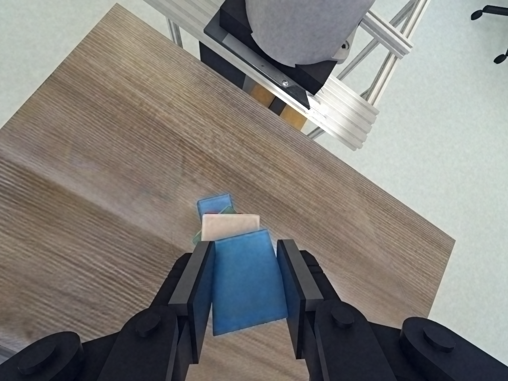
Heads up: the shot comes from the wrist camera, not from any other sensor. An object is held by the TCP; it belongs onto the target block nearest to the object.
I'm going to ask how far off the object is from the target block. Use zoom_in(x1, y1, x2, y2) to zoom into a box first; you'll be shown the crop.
zoom_in(150, 170, 330, 350)
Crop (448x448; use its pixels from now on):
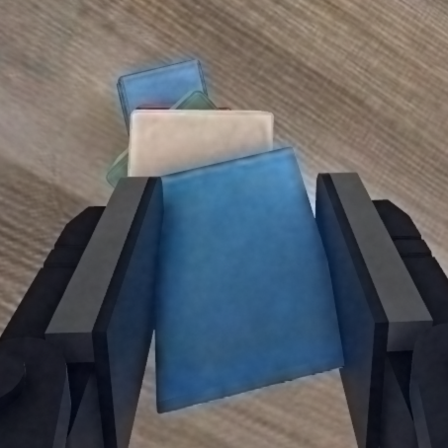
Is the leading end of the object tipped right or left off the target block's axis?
Right
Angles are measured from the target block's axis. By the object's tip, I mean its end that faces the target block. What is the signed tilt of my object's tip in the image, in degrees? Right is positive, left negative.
9.1°
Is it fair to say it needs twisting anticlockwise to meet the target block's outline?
No
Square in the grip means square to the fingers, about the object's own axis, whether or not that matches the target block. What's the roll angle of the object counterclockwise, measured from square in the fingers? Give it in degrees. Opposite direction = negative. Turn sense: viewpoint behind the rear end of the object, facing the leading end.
+11.7
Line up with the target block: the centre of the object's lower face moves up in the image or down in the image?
Up
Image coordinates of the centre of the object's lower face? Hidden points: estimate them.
(237, 230)
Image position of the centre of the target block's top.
(202, 181)
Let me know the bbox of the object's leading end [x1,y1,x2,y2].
[151, 145, 323, 318]
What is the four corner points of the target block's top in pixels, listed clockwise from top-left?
(129, 110), (274, 112), (272, 248), (123, 255)
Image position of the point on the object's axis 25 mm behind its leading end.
(238, 279)
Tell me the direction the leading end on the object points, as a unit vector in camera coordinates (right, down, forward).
[-0.05, 0.07, 1.00]
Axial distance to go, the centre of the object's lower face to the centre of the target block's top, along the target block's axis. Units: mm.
Unclear when looking along the axis: roughly 0 to 11 mm. A look from the side would help.
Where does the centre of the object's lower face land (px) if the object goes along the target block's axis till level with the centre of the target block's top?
(234, 224)
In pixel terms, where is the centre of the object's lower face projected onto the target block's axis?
(204, 184)
